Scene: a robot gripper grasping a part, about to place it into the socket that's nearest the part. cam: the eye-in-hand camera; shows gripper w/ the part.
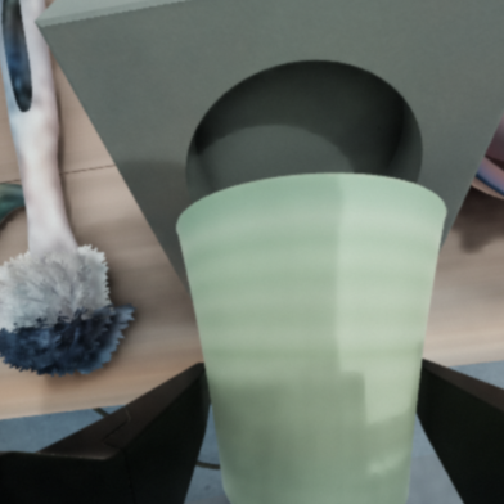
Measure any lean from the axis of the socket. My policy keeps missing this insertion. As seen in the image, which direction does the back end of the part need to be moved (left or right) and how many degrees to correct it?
Right, 3.4 degrees
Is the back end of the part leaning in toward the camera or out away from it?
away
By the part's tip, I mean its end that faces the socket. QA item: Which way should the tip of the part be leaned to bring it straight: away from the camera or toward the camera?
The tip should be leaned 26.9° away from the camera.
